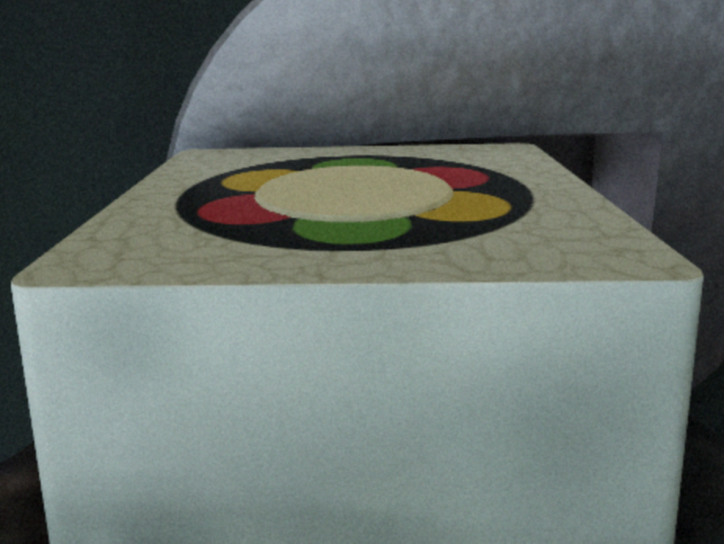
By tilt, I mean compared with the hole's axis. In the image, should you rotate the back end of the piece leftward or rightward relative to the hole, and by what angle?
Leftward, 3°
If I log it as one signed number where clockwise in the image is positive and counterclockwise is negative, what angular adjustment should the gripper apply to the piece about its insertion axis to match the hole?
-2°
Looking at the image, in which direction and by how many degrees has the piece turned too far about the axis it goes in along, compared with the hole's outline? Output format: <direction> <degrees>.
clockwise 2
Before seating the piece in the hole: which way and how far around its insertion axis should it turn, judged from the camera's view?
counterclockwise 2°
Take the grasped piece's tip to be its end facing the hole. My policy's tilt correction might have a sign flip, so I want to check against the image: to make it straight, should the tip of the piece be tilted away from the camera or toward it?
The tip should be tilted toward the camera.
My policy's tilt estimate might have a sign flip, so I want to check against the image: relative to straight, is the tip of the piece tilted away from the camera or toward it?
The tip is tilted away from the camera.
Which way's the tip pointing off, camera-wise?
Away from the camera.
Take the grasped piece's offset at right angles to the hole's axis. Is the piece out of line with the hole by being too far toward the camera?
Yes
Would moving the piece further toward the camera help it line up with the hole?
No
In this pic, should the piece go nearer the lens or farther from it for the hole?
Farther
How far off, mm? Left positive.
13.0 mm
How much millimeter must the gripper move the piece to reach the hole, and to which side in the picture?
13.0 mm to the right
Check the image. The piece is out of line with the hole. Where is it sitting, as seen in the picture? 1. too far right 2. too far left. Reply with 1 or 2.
2
